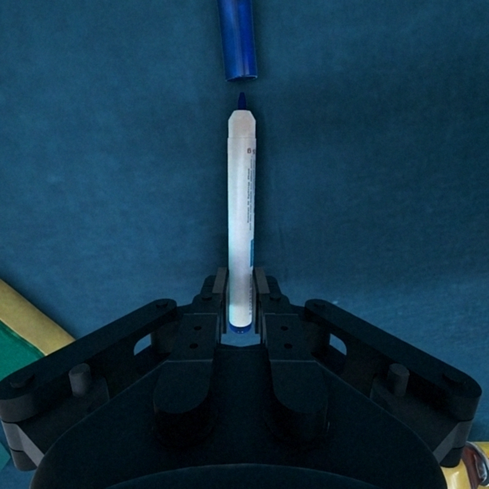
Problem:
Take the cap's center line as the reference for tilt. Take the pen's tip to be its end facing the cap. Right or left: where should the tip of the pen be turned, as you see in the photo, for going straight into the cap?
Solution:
left
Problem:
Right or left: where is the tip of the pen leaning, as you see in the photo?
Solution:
right
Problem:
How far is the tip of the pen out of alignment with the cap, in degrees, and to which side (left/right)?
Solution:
7 degrees, right
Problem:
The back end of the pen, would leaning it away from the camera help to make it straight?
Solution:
Yes
